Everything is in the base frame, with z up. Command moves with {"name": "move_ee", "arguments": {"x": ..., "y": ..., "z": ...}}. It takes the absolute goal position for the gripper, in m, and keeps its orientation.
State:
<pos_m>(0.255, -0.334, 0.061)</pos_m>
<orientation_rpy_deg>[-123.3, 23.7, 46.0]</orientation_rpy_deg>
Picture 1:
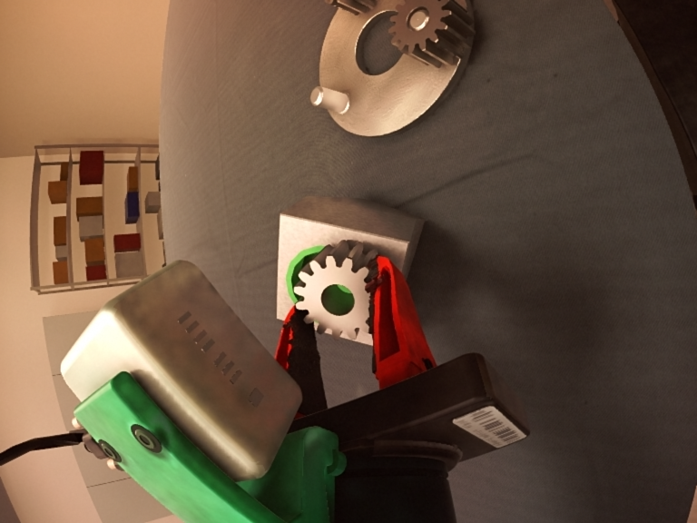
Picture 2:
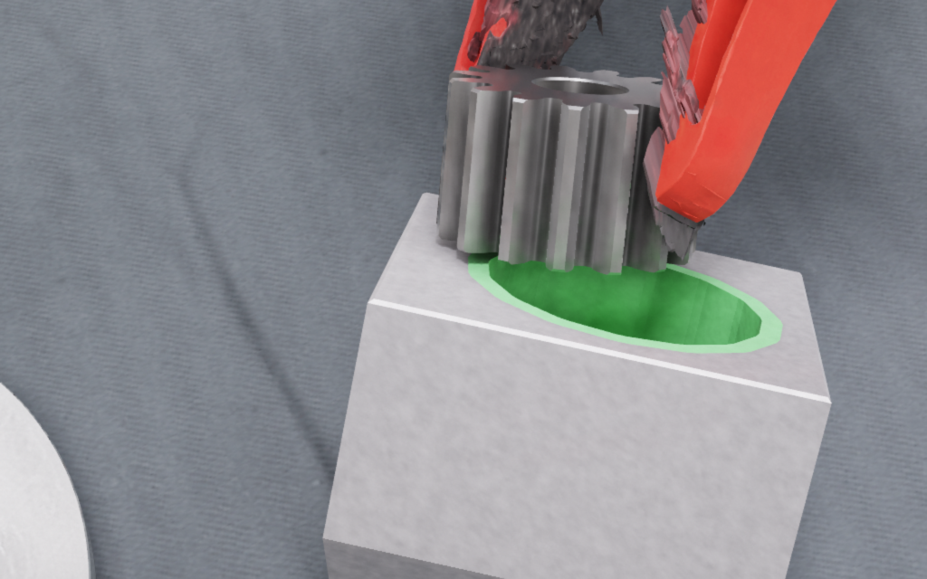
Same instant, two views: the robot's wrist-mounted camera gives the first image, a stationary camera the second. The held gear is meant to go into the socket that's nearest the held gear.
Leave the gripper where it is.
{"name": "move_ee", "arguments": {"x": 0.255, "y": -0.334, "z": 0.061}}
